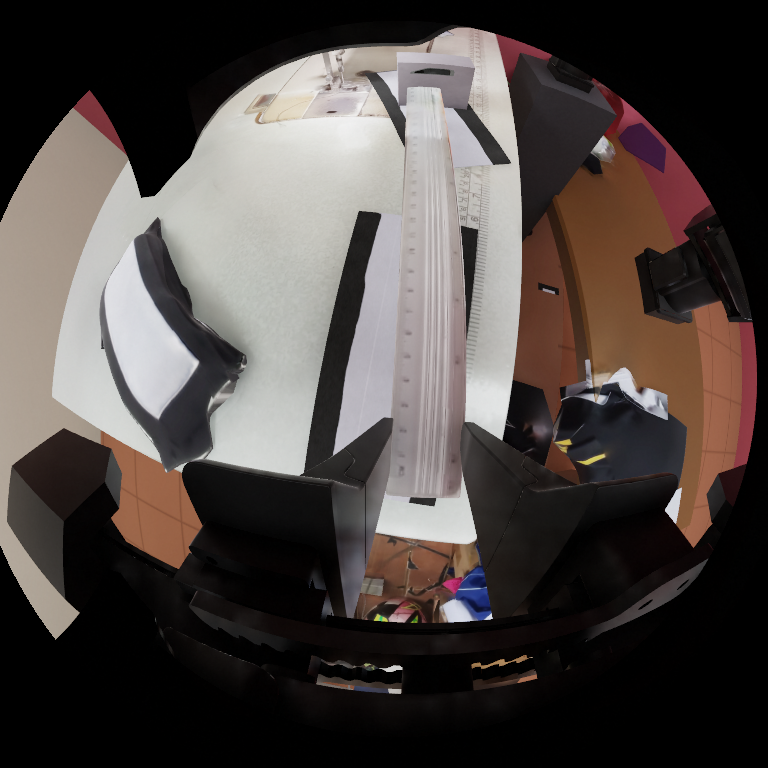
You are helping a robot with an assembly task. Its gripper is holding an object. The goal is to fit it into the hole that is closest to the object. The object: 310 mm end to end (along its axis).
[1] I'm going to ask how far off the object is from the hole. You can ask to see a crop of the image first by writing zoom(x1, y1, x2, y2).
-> zoom(360, 50, 470, 160)
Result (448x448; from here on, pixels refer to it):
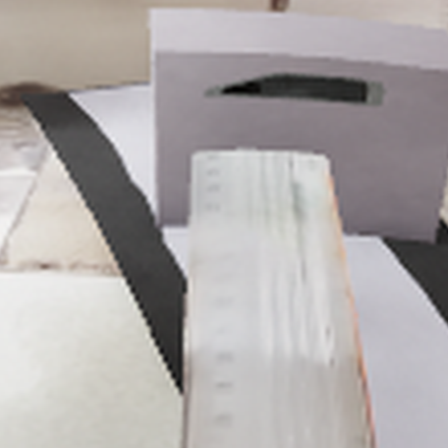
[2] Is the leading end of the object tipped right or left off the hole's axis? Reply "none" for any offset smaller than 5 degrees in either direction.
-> none
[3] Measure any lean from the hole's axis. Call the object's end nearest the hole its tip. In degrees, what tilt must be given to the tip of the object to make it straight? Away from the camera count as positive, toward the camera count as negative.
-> -6.7°
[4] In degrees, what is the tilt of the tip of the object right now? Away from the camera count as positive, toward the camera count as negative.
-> +6.7°
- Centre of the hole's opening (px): (295, 86)
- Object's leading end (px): (259, 153)
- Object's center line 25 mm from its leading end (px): (262, 193)
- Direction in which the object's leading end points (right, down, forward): [0.06, -0.99, 0.15]
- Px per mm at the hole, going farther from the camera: 3.3
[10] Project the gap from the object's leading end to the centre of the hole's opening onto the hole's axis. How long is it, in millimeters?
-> Unclear at this size: roughly 14 to 48 mm. A closer look would help.
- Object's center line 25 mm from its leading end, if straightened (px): (268, 203)
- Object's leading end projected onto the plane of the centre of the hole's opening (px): (250, 101)
